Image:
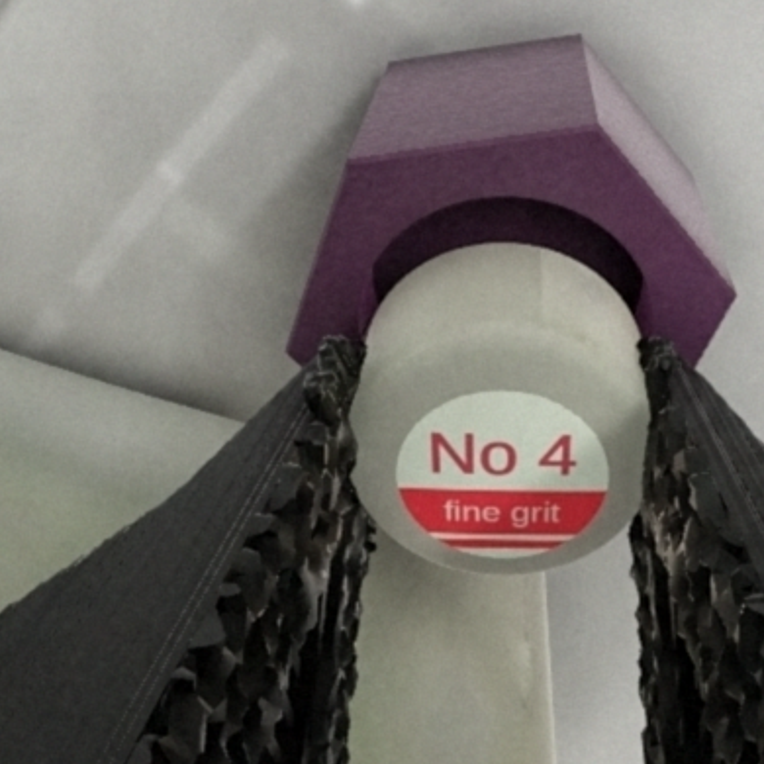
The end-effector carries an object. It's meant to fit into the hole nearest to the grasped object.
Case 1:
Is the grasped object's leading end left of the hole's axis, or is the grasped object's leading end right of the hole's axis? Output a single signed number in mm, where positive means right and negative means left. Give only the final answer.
-0.1
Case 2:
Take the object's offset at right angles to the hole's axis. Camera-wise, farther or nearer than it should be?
Farther
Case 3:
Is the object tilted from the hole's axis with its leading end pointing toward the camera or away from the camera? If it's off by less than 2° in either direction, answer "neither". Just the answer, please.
Away
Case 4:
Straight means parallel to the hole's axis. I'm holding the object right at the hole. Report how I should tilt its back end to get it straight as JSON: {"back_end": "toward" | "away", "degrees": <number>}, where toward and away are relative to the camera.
{"back_end": "away", "degrees": 4}
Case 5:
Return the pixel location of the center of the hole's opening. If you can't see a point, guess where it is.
[505, 330]
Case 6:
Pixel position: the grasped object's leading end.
[503, 369]
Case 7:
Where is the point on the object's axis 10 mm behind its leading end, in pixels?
[502, 420]
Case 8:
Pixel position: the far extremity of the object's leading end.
[500, 479]
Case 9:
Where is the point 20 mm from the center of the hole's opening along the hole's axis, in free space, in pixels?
[502, 448]
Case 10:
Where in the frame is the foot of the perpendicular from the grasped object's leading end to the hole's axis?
[505, 343]
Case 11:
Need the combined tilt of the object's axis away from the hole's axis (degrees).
4
